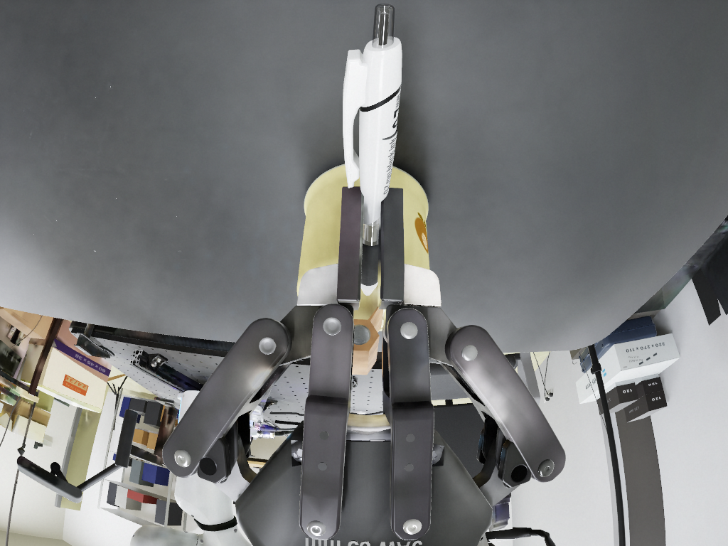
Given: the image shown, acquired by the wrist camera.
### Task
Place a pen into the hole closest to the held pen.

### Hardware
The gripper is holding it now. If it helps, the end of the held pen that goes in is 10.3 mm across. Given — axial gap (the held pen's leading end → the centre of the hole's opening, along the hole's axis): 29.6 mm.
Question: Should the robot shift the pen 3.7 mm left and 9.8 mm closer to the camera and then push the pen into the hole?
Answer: No. Tilt the pen's tail end 9 degrees farther from the camera, pivoting on its leading end. Then make that move, and guide it straight in.
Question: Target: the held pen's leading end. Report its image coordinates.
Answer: (367, 292)
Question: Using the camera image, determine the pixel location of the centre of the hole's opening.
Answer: (359, 334)
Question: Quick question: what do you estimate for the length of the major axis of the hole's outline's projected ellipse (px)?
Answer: 20 px
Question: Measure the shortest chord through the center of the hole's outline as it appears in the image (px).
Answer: 17 px
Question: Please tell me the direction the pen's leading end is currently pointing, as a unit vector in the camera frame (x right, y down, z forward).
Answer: [-0.02, 0.46, 0.89]
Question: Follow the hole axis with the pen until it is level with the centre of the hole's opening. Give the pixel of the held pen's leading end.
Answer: (366, 319)
